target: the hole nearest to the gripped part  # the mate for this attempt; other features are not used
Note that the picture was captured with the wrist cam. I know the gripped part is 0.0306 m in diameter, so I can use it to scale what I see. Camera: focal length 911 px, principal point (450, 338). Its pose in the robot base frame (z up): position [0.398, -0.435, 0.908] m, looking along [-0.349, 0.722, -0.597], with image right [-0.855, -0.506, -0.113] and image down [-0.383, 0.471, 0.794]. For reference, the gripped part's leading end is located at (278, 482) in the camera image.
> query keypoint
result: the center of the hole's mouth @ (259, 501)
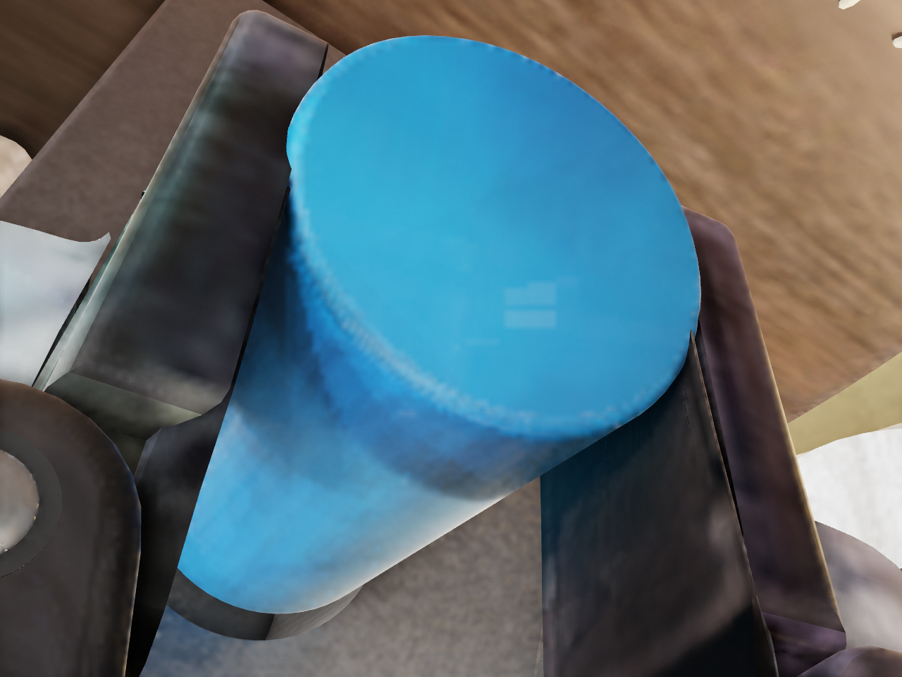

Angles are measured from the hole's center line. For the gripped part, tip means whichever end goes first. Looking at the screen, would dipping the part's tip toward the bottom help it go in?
Yes

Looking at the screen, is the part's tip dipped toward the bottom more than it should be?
No

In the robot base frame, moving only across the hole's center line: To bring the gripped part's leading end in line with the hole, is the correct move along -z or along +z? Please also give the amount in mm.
2 mm +z

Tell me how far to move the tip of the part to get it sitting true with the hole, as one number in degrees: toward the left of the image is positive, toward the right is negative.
5.7°

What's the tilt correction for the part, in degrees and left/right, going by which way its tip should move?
5.7° left

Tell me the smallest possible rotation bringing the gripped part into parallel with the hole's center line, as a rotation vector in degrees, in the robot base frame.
[6, 0, -5]

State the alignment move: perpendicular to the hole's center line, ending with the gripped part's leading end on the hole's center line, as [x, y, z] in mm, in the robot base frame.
[1.1, 0.0, 1.9]

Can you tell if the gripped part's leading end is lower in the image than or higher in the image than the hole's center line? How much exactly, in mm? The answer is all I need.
2 mm higher

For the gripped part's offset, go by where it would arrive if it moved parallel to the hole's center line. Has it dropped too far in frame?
No

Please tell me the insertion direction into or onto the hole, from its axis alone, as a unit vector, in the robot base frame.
[0.00, 1.00, 0.00]

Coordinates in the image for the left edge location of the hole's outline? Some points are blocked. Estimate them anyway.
(120, 471)

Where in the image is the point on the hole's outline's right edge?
(382, 526)

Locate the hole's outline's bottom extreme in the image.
(242, 640)

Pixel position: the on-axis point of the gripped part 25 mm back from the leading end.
(348, 404)

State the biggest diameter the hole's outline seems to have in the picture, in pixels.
274

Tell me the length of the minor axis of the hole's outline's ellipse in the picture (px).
249

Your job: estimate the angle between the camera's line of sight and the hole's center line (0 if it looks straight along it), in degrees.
28.4

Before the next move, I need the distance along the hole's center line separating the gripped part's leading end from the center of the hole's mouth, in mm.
2

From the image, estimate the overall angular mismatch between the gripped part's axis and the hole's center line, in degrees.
7.5
